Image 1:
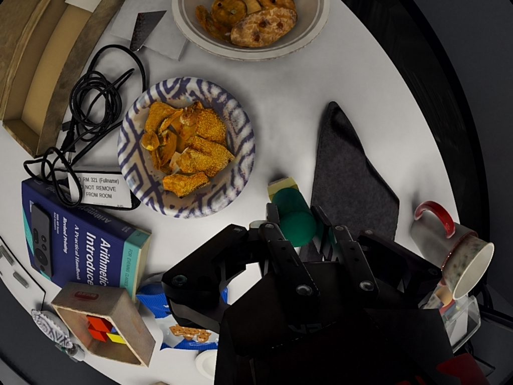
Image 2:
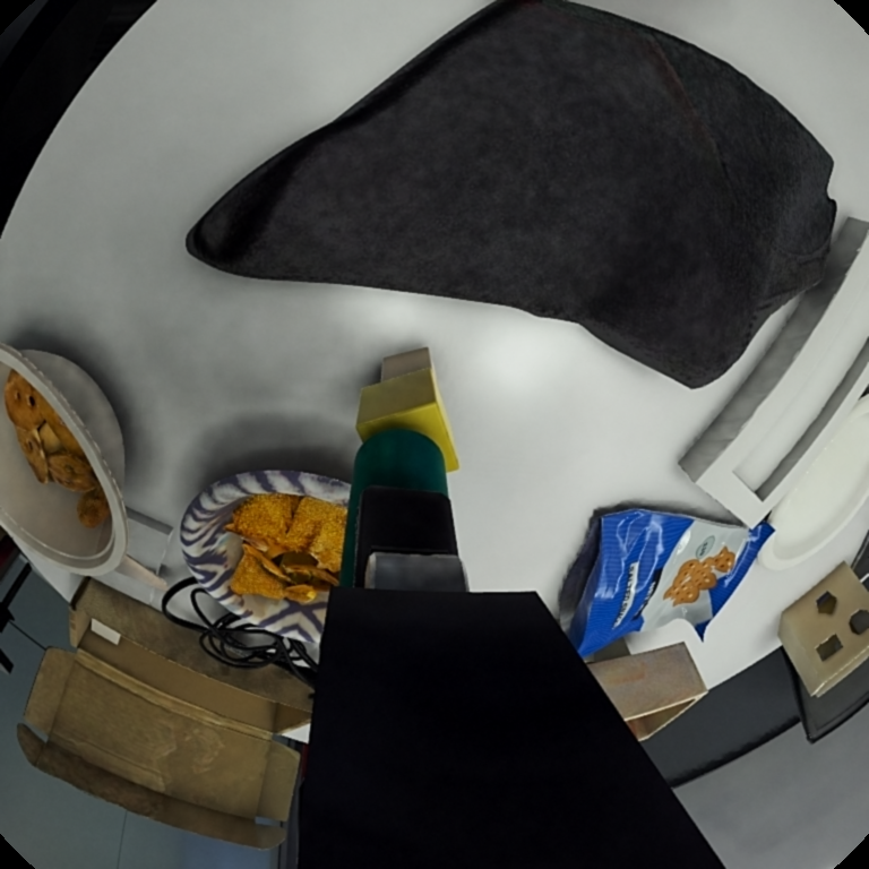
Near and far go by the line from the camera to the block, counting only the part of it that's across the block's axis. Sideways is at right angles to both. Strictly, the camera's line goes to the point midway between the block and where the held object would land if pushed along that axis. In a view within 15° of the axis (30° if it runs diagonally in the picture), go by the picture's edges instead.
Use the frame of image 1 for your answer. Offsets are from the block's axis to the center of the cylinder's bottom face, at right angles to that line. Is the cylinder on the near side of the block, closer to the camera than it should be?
Yes
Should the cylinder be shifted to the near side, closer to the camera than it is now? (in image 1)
No
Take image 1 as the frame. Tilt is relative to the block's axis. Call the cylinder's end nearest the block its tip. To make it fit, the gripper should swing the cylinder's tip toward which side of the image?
Left
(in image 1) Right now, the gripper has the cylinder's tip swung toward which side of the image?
Right
